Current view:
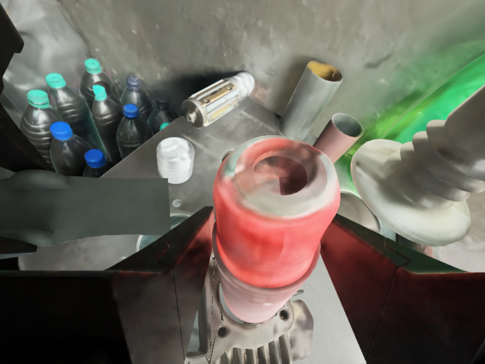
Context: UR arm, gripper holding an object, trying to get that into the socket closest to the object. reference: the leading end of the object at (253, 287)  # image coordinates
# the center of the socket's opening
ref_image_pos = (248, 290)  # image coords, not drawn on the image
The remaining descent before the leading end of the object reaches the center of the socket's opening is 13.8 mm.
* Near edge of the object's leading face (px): (226, 304)
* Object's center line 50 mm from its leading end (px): (258, 267)
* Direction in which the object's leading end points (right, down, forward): [-0.02, 0.60, 0.80]
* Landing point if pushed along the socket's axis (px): (248, 290)
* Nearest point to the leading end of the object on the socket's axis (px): (253, 287)
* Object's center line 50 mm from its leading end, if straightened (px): (277, 273)
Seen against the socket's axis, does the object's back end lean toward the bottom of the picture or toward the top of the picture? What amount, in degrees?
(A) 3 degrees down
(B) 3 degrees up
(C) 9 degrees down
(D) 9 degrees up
D
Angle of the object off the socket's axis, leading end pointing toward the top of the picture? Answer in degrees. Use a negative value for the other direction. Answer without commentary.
-9
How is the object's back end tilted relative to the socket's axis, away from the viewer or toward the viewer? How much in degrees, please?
Toward, 10 degrees
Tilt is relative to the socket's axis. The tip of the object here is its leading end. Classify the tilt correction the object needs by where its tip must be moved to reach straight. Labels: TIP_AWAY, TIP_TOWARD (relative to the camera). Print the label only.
TIP_TOWARD
